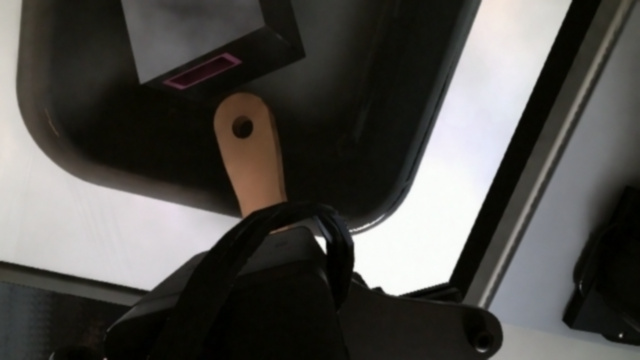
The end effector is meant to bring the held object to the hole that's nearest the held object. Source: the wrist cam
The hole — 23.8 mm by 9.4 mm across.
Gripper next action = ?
Roll the held object 10° anticlockwise, as seen from its tail end. Shift the held object 10.7 mm to the left and 7.7 mm toward the viewer. Then guide it straight in.

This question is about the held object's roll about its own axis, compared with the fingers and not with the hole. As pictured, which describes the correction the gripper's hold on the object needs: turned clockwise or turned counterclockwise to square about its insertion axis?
It needs to be turned clockwise.

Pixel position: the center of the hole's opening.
(202, 72)

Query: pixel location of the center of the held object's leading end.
(238, 96)

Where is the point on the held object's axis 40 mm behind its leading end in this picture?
(262, 195)

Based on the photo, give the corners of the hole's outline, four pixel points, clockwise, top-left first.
(168, 80), (221, 56), (236, 63), (185, 86)

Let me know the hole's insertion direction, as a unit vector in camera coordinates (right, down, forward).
[-0.26, -0.96, 0.11]

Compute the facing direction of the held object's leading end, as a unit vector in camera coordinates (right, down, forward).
[-0.26, -0.96, 0.13]

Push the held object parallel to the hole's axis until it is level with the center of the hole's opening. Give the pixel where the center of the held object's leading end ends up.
(232, 75)

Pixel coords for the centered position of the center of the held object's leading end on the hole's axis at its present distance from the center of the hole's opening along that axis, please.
(208, 95)

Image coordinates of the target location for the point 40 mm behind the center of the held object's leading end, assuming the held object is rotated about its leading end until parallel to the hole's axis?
(263, 195)
